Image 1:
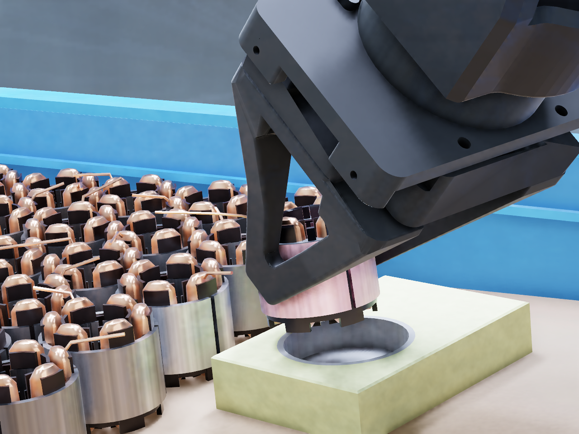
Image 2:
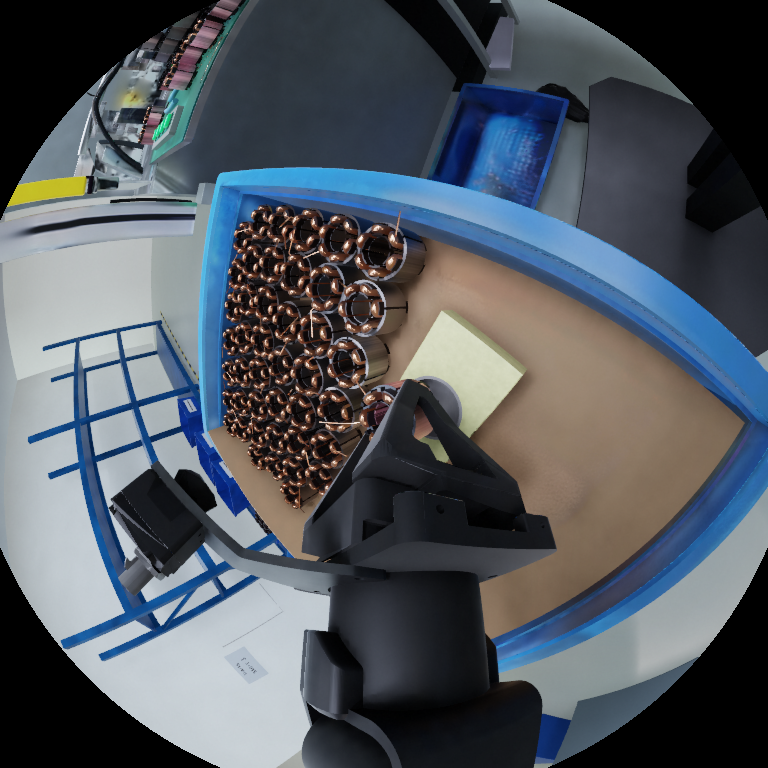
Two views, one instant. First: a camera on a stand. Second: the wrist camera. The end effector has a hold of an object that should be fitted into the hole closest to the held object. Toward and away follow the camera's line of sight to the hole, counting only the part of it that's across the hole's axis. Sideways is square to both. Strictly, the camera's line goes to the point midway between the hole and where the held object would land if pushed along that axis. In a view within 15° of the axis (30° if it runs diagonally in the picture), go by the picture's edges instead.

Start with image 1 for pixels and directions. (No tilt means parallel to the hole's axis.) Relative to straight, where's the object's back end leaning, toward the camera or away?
It's leaning away from the camera.
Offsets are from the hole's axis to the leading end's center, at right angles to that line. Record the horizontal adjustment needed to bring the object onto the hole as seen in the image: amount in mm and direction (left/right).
6 mm right
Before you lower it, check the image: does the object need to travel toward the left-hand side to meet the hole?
No
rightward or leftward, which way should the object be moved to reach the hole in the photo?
rightward
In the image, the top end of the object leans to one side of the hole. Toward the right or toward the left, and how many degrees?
Toward the left, 3°
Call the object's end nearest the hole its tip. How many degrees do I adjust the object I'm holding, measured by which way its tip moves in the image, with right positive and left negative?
-3°
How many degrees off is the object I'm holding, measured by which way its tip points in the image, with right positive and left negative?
3°
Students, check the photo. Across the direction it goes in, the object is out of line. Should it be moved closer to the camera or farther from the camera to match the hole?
Closer
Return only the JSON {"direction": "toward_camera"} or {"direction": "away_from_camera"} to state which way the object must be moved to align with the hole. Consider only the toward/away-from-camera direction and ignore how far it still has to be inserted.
{"direction": "toward_camera"}
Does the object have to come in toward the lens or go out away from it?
in
